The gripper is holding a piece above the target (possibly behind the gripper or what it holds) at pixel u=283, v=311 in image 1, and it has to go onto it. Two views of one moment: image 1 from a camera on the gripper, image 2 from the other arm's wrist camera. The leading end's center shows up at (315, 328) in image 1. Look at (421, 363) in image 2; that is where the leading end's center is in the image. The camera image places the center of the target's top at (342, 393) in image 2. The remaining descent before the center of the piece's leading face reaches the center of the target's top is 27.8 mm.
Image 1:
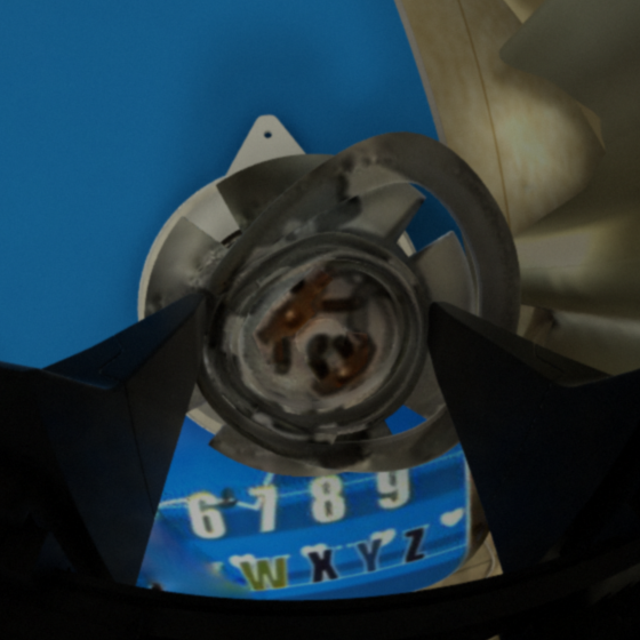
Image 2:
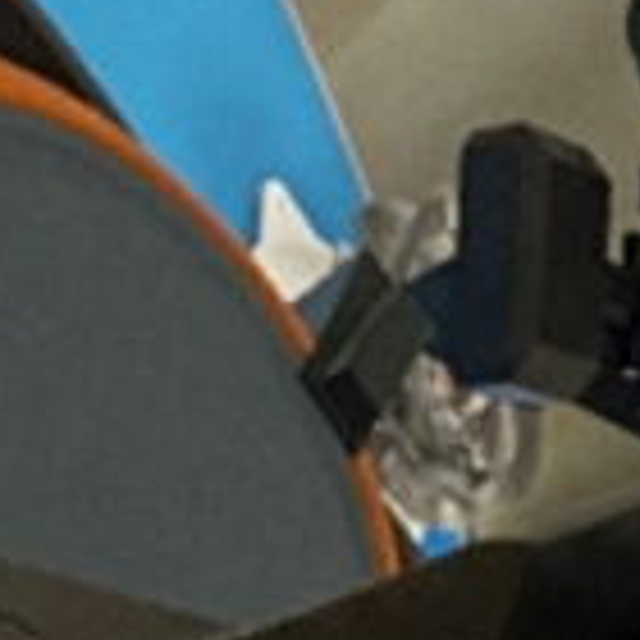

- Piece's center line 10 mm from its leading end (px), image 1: (318, 337)
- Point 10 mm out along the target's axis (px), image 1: (284, 313)
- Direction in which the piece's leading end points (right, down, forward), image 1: [-0.01, -0.02, 1.00]
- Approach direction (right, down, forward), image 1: [0.00, 0.11, 0.99]
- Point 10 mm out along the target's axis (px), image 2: (364, 378)
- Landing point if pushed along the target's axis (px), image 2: (359, 405)
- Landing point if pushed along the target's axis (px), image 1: (308, 319)

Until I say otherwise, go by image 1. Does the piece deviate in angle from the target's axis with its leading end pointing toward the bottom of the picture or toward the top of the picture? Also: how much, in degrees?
7 deg up

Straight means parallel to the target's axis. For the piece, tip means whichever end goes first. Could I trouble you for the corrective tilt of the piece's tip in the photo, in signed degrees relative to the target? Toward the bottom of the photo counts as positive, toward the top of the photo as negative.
+7°

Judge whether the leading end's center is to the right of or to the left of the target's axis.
Right

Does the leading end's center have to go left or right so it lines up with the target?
Left

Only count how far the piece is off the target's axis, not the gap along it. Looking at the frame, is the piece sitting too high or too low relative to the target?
Too low

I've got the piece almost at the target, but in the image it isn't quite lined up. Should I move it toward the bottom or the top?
top

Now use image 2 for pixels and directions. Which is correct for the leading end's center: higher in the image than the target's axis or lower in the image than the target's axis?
Lower

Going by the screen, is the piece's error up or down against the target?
The error is down on the screen.
